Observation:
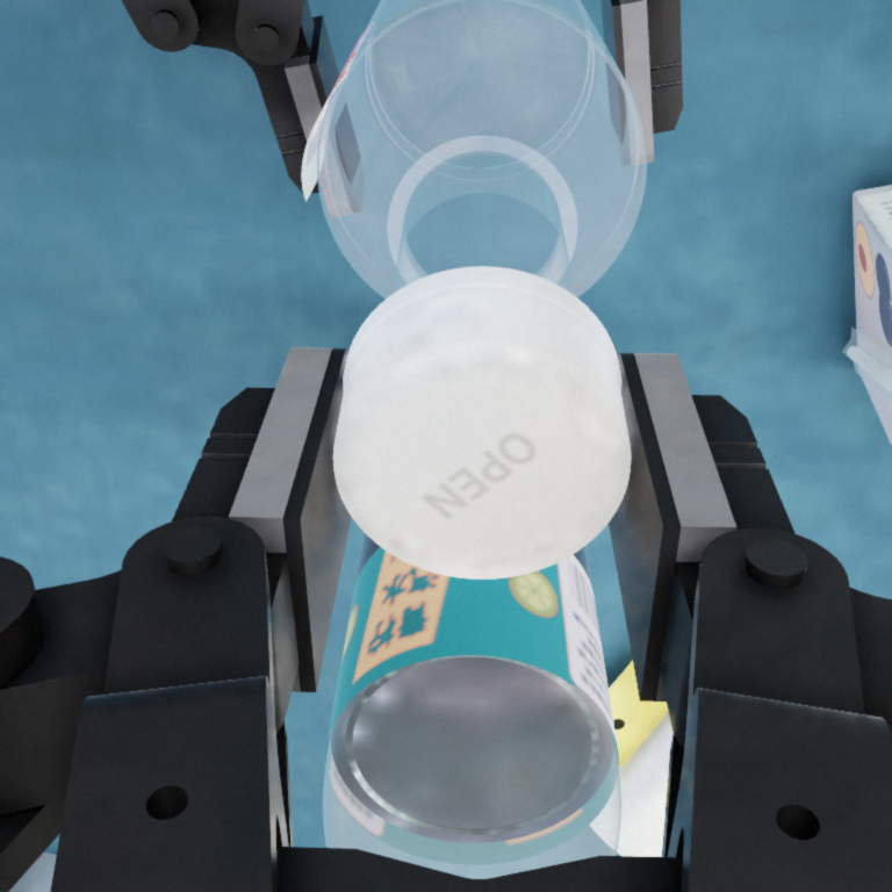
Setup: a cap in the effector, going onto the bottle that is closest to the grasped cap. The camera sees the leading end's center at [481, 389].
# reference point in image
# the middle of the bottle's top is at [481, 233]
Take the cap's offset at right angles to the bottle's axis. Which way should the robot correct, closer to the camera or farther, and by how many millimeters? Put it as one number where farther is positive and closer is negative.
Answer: -2.8 mm

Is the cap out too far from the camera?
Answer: Yes

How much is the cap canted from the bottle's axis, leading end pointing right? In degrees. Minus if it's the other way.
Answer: 0.1

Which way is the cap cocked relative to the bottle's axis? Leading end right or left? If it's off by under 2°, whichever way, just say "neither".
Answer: neither

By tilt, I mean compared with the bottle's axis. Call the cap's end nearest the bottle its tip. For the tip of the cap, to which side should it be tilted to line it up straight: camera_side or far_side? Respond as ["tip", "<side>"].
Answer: ["tip", "far_side"]

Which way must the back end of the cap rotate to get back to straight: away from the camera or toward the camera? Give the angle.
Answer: Toward the camera, 6.6°
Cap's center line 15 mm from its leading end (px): [481, 465]
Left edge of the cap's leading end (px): [344, 389]
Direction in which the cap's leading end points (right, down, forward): [0.03, -0.60, 0.80]
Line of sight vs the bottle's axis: 19.0°
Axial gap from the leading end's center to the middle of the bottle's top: 48.4 mm
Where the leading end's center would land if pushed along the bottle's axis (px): [481, 250]
